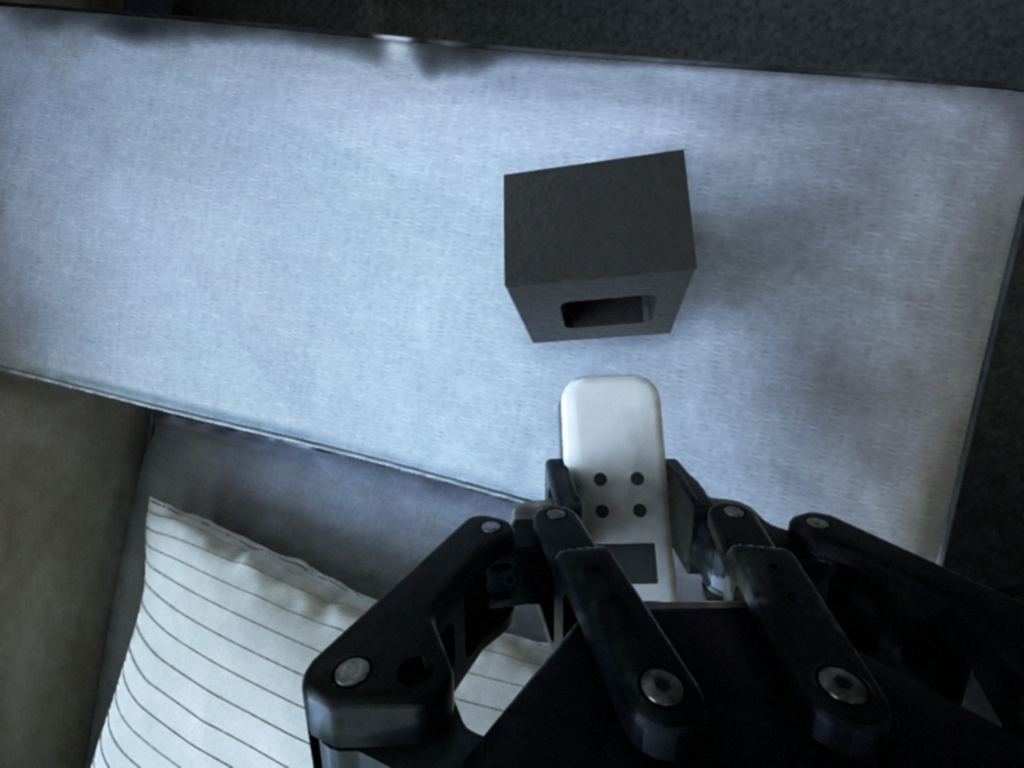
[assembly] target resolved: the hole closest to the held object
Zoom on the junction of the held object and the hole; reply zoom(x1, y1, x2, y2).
zoom(470, 210, 910, 650)
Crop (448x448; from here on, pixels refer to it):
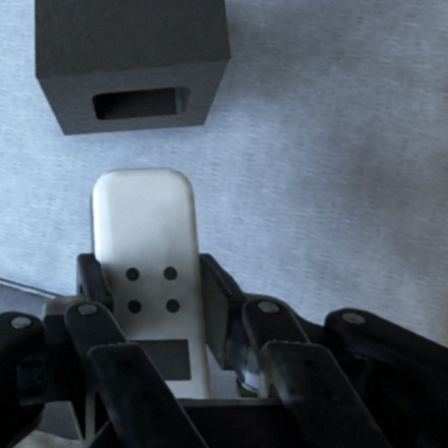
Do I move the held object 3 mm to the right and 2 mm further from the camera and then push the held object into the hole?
Not yet. Roll the held object 10° anticlockwise, as seen from its back end. Then make that move, and guide it straight in.
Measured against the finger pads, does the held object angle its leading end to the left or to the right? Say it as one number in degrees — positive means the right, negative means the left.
-1
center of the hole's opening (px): (140, 104)
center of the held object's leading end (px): (136, 174)
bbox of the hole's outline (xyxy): [90, 85, 192, 120]
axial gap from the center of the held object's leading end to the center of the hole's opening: 27 mm
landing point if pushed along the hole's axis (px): (132, 103)
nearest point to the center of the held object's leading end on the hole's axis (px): (144, 175)
